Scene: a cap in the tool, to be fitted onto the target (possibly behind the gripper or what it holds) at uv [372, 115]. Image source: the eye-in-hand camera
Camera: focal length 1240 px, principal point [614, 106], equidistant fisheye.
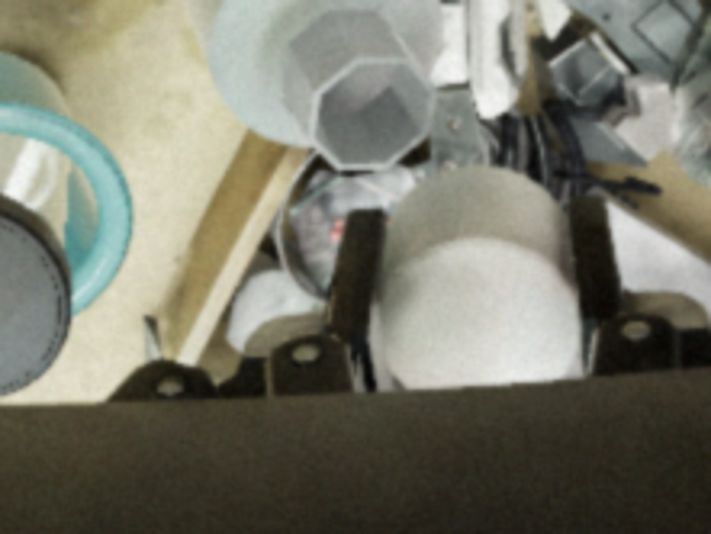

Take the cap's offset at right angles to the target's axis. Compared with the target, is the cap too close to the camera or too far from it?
Too far
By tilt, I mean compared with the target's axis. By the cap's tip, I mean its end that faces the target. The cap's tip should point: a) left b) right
a
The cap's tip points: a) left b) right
b
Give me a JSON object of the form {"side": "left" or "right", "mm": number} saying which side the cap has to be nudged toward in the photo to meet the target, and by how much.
{"side": "left", "mm": 3.6}
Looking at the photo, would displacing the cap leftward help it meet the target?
Yes
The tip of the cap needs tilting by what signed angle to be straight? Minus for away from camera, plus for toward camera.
+19°
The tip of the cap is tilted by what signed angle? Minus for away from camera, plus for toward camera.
-19°
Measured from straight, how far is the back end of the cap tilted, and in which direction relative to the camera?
19°, toward the camera
